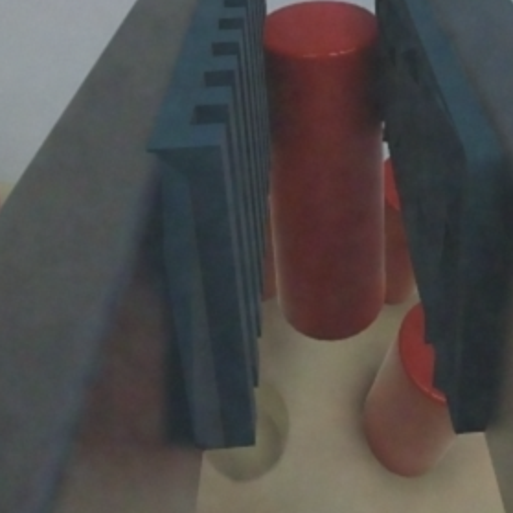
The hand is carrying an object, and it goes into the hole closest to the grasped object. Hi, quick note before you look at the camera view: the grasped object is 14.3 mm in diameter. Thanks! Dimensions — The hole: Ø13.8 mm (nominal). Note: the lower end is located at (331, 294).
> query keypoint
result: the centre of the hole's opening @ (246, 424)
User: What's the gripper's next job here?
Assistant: Tilt the object's rear end 14° right and 14° closer to the camera, pivoting on its lower end. Move the object 7 mm left and 5 mm closer to the camera. Then guide it straight in.
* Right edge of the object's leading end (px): (385, 300)
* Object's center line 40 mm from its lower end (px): (318, 26)
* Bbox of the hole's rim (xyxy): [202, 376, 289, 479]
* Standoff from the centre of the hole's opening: 36 mm
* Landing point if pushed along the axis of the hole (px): (299, 401)
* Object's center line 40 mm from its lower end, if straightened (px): (392, 94)
